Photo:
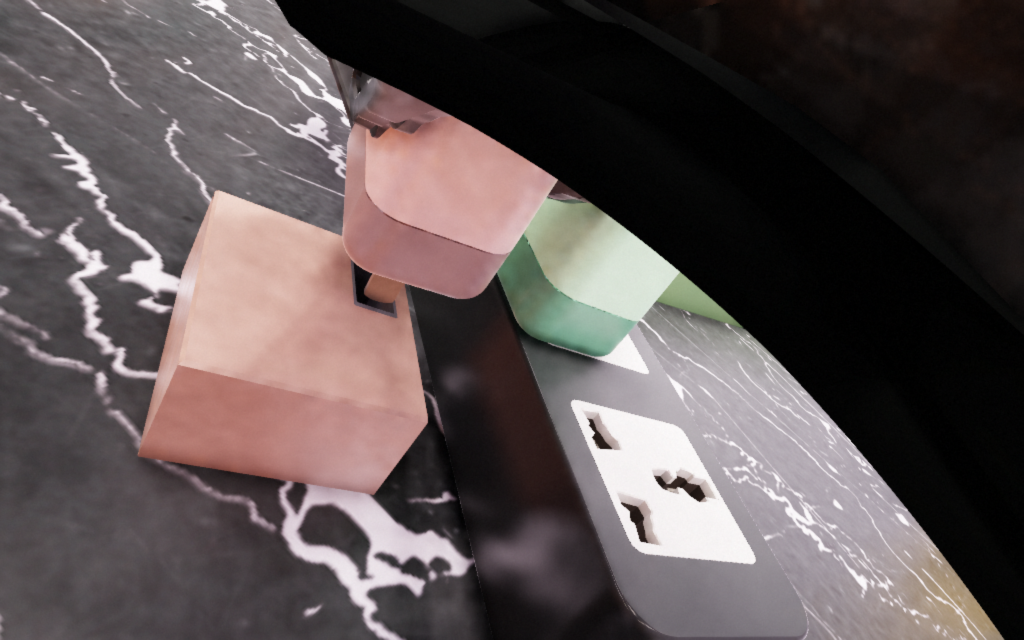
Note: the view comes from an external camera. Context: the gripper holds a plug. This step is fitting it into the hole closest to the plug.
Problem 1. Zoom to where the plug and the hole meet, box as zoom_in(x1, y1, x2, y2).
zoom_in(240, 60, 580, 400)
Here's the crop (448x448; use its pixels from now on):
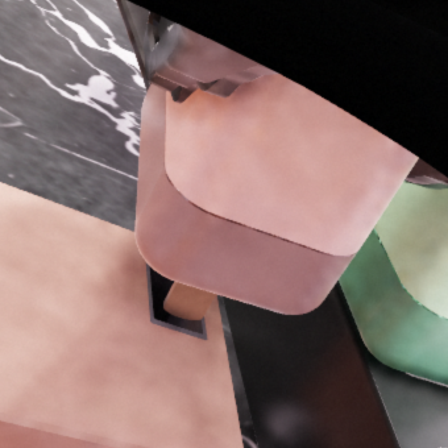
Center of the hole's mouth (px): (175, 294)
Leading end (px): (180, 287)
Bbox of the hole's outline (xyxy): [148, 256, 203, 334]
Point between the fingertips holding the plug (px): (273, 139)
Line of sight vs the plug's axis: 52°
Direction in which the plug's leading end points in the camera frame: [-0.50, 0.65, 0.57]
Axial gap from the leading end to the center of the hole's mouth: 2 mm
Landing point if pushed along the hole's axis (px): (175, 294)
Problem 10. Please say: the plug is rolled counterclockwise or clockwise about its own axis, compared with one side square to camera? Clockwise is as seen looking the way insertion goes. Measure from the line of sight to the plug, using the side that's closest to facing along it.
Counterclockwise
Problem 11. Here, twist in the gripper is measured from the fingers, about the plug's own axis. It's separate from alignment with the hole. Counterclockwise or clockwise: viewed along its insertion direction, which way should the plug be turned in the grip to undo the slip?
It should be turned counterclockwise in the grip.
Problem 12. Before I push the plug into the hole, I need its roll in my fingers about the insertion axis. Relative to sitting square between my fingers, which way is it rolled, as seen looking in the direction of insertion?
Clockwise
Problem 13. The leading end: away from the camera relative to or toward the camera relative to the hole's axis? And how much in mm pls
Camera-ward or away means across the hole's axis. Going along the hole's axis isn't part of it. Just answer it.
0 mm
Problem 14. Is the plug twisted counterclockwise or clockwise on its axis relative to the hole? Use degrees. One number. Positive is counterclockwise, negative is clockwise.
-2
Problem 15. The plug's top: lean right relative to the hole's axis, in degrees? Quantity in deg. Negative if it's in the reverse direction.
-2
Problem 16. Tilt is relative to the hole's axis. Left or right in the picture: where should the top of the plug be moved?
Right
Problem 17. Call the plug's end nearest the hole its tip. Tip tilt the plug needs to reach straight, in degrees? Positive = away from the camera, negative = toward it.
-7°
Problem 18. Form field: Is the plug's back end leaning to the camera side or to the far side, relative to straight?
The back end leans 7° to the camera side.
